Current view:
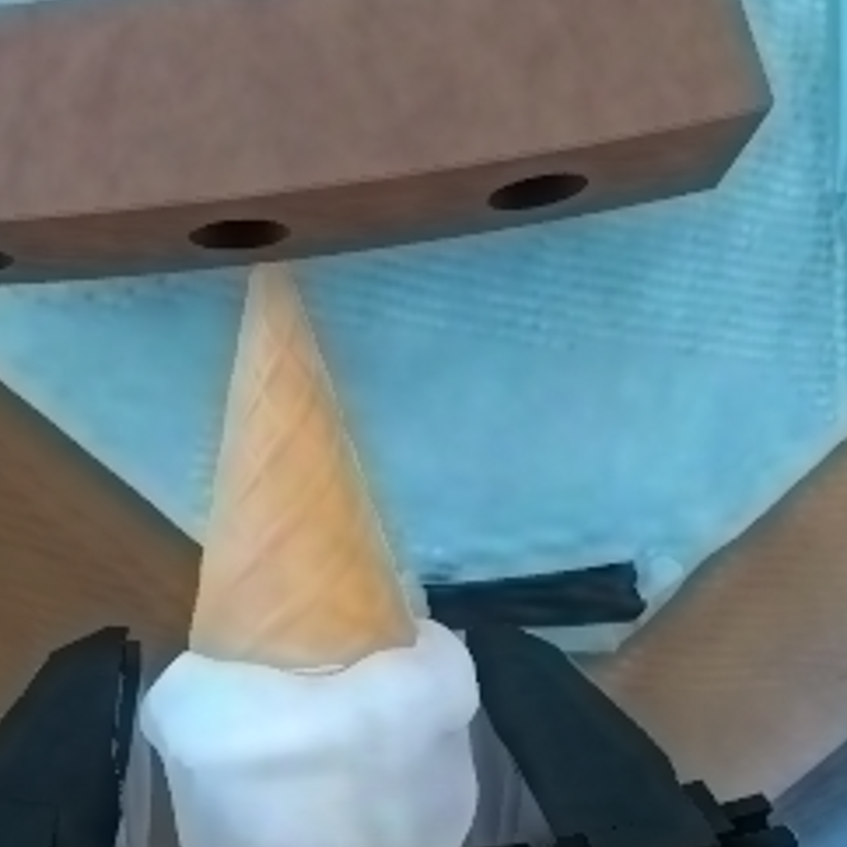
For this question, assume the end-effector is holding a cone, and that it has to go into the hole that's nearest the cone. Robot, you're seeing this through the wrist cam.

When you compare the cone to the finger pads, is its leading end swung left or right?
left
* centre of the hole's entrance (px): [239, 235]
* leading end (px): [269, 264]
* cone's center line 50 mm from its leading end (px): [302, 624]
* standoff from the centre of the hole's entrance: 4.0 mm
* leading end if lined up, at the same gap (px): [241, 262]
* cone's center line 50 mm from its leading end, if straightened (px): [302, 625]
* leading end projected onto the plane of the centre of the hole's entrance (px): [267, 237]
